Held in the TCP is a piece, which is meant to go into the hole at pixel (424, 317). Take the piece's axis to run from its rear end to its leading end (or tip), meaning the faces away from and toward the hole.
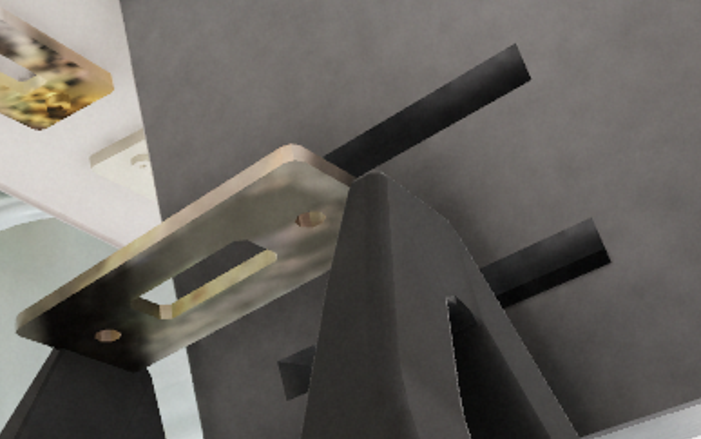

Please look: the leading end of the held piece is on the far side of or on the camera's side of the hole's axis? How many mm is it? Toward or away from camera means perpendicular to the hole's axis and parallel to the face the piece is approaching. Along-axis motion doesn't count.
9 mm to the far side

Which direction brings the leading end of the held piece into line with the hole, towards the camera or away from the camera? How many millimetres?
9 mm towards

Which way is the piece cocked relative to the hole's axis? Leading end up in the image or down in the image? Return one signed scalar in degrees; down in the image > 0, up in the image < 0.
9

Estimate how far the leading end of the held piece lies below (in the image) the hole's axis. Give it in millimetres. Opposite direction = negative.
2

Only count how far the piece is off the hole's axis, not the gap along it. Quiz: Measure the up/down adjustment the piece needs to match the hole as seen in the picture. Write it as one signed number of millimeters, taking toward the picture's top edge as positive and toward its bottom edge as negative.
+2 mm

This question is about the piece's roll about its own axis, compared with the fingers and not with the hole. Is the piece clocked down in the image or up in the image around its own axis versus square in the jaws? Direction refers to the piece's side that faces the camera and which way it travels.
up

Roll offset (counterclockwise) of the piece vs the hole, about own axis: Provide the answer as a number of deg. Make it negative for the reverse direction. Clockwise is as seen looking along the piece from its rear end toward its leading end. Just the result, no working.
2

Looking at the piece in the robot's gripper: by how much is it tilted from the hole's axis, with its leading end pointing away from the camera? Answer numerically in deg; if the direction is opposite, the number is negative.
-4

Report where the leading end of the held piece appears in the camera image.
(259, 299)

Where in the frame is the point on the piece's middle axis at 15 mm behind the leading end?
(171, 261)

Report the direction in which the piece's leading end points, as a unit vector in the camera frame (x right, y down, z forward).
[0.73, 0.40, 0.56]

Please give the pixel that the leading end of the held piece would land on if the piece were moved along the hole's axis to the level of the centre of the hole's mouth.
(362, 319)

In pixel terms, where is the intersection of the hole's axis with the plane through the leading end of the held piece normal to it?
(322, 296)
